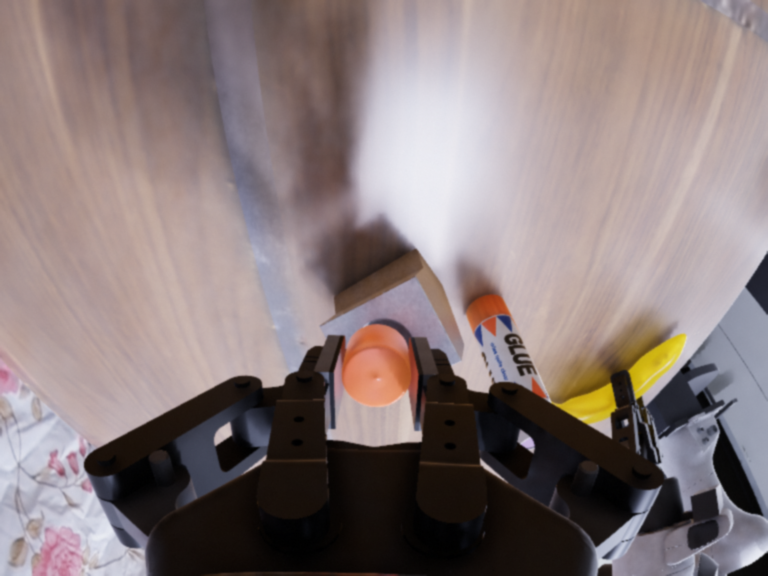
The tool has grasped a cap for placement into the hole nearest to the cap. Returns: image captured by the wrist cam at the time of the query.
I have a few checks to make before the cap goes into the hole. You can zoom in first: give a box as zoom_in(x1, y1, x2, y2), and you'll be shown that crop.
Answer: zoom_in(330, 280, 440, 390)
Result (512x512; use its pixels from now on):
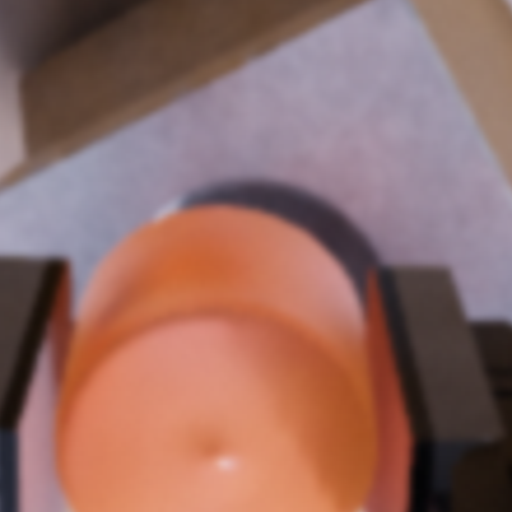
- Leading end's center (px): [219, 344]
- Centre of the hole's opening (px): [258, 312]
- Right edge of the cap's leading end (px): [365, 344]
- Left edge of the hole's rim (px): [125, 299]
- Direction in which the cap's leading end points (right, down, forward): [0.00, -0.20, 0.98]
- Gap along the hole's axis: 14.5 mm
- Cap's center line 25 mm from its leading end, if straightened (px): [136, 454]
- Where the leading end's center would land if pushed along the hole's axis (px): [258, 292]

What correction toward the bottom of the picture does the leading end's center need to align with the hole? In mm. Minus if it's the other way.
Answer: 2.1

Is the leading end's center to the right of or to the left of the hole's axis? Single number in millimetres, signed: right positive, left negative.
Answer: 0.0

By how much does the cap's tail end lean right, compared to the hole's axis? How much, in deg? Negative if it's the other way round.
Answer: 15
